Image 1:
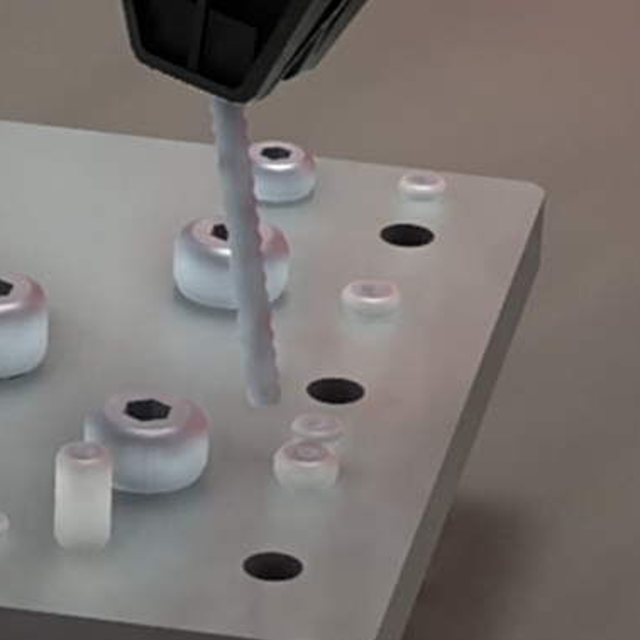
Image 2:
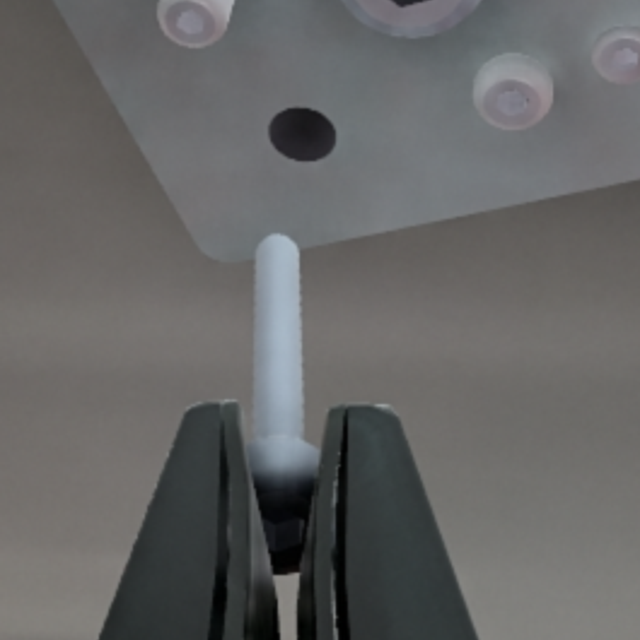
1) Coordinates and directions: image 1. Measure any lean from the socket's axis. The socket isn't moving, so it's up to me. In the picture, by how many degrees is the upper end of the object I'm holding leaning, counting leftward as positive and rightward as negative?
9.7°
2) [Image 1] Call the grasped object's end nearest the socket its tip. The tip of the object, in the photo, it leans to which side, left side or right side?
right
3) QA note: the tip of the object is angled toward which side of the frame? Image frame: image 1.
Right
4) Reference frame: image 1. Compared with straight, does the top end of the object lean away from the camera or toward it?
away
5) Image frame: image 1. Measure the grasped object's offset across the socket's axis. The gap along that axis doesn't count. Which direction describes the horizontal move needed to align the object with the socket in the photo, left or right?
Right
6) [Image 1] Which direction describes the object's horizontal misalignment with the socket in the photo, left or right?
Left
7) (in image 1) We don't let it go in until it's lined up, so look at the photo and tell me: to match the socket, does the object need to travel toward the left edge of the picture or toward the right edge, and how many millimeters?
Toward the right edge, 1.5 mm
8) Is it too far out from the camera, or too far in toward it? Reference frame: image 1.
Too far out from the camera, 1.4 mm.
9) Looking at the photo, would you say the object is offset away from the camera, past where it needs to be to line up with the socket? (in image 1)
Yes
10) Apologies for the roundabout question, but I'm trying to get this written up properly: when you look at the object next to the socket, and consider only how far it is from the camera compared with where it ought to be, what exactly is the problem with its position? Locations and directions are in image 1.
It's too far from the camera
